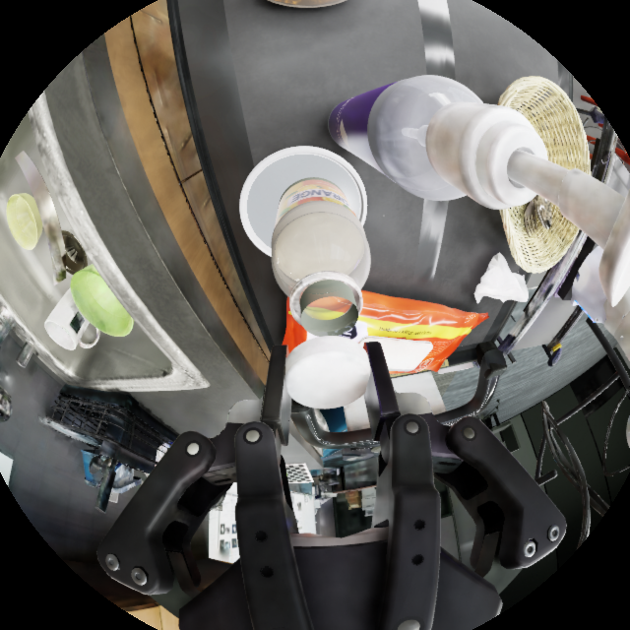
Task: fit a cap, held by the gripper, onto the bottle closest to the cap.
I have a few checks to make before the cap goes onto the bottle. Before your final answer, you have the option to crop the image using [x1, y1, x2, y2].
[170, 230, 380, 440]
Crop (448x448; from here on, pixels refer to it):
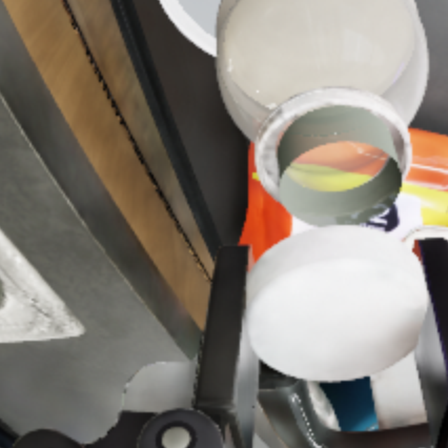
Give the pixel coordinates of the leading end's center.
[335, 294]
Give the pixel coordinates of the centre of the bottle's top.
[333, 165]
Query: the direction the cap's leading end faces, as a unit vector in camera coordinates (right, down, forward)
[-0.06, -0.58, 0.81]
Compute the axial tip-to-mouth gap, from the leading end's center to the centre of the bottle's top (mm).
29
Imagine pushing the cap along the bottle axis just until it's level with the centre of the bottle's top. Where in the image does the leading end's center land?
[323, 186]
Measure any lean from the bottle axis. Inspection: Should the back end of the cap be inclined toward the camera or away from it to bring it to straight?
The back end should be inclined 10° away from the camera.
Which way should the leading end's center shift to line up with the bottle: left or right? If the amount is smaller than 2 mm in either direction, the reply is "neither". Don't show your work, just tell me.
Right
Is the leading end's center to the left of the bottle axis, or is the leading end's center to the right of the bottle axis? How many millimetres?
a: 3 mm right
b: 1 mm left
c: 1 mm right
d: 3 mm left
d
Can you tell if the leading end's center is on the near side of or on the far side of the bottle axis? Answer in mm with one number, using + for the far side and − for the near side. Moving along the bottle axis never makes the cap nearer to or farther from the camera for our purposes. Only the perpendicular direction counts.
6
